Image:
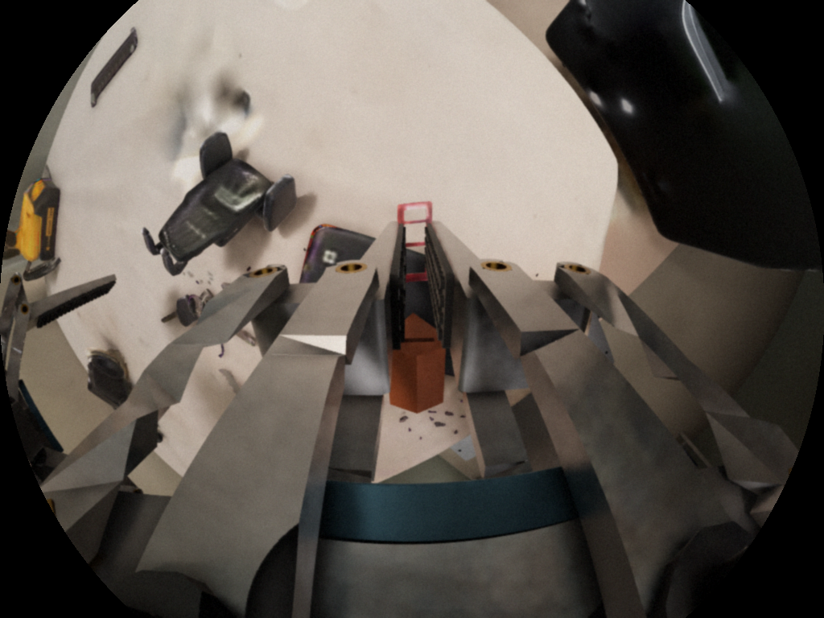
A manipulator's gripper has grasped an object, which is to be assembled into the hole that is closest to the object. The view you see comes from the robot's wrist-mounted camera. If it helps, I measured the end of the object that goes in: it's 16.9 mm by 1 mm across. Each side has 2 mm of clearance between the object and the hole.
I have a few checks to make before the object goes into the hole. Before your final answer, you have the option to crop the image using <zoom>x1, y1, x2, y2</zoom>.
<zoom>290, 160, 540, 410</zoom>
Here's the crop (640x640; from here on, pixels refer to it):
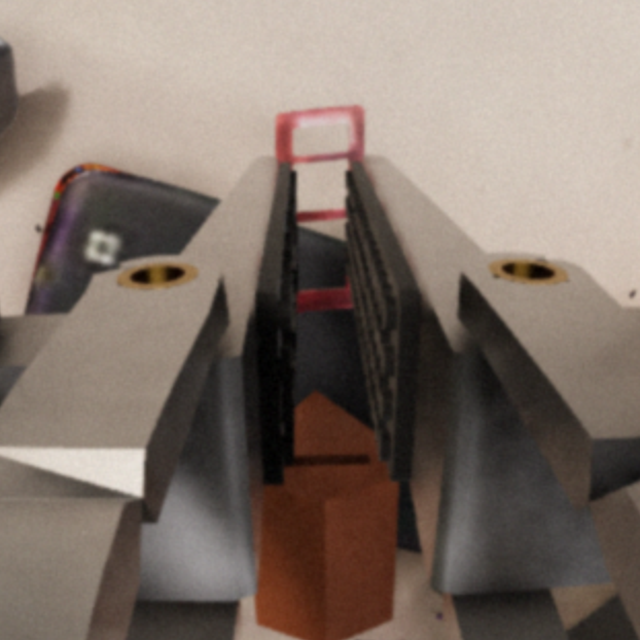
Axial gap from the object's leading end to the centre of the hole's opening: 34.0 mm
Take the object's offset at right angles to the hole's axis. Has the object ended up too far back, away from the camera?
No
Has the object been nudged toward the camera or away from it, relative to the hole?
Toward it
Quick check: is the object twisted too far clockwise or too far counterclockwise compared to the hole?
counterclockwise
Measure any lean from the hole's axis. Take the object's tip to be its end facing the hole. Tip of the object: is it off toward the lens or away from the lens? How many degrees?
Away from the lens, 8°
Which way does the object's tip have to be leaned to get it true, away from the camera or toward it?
Toward
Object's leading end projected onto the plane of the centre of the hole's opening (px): [322, 467]
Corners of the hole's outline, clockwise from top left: [272, 456], [368, 453], [370, 464], [272, 466]
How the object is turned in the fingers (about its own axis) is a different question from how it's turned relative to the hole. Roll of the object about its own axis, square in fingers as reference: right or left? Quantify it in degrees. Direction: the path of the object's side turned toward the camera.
7° right
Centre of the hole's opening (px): [321, 460]
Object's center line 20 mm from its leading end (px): [316, 211]
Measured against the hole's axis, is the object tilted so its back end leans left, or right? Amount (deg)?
1° left
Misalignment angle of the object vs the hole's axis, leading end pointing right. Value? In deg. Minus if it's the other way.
1
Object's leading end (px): [319, 310]
